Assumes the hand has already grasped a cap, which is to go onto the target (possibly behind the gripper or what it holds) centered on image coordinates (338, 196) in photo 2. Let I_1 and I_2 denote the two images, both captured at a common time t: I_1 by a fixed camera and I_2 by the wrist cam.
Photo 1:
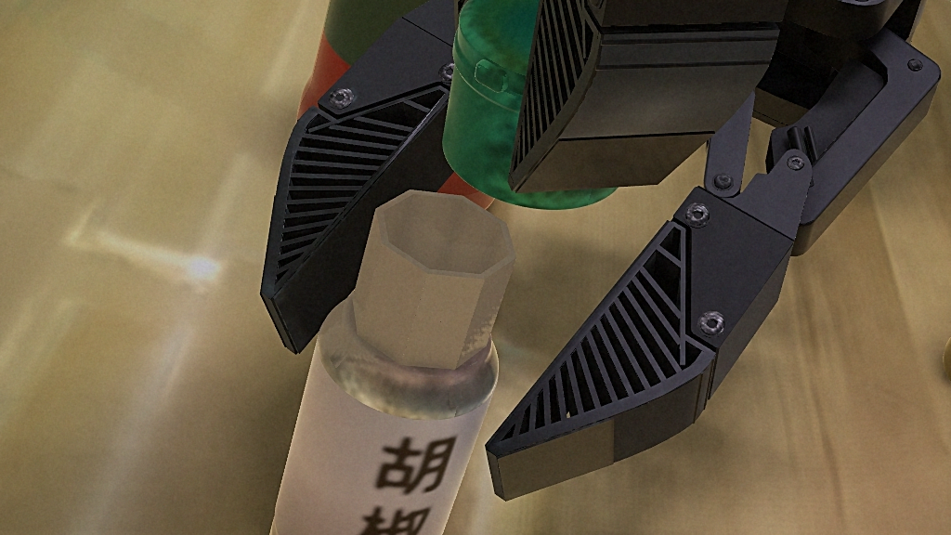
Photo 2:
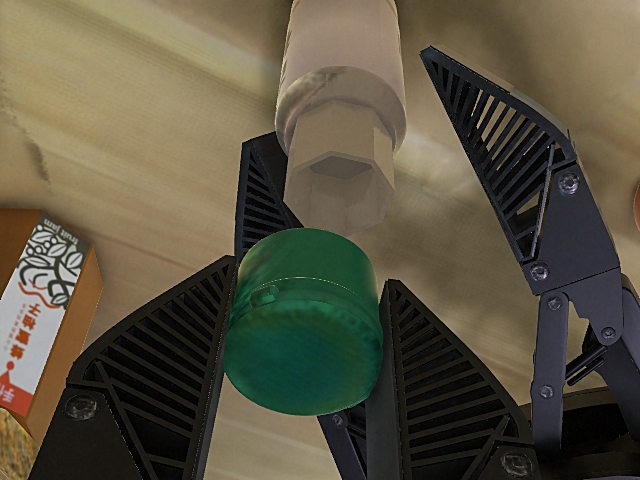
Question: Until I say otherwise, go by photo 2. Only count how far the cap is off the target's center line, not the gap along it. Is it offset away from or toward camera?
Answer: Away
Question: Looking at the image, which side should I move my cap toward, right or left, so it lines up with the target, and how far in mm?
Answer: Right, 6.5 mm
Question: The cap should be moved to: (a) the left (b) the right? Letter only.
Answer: b
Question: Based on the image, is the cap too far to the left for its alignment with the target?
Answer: Yes
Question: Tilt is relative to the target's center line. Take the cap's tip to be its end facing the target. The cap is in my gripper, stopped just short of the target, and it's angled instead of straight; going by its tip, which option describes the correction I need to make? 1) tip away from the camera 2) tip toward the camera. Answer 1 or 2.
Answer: 2
